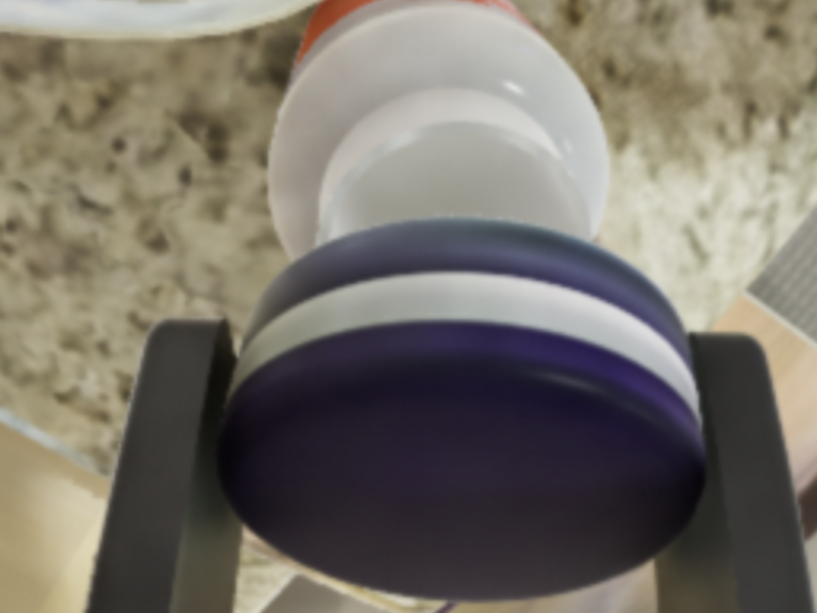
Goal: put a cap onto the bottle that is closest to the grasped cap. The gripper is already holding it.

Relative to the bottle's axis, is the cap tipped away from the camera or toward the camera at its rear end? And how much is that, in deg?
Away, 18.6°
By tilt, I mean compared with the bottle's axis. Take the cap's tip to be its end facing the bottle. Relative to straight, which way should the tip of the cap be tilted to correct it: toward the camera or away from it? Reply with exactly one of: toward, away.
away
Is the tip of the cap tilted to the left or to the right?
The tip is tilted to the right.
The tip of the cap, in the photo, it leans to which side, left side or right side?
right
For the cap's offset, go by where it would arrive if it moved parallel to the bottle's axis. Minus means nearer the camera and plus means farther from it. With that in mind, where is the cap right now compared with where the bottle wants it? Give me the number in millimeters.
-3.4 mm
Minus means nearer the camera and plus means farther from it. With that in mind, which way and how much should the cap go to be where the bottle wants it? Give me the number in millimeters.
+3.4 mm
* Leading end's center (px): (466,372)
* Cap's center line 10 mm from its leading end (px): (460,469)
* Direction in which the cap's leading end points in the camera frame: [0.09, -0.68, 0.72]
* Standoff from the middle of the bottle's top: 30.3 mm
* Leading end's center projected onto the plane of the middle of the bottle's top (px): (438,232)
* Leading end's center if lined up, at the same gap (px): (488,399)
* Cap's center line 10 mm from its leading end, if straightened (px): (479,441)
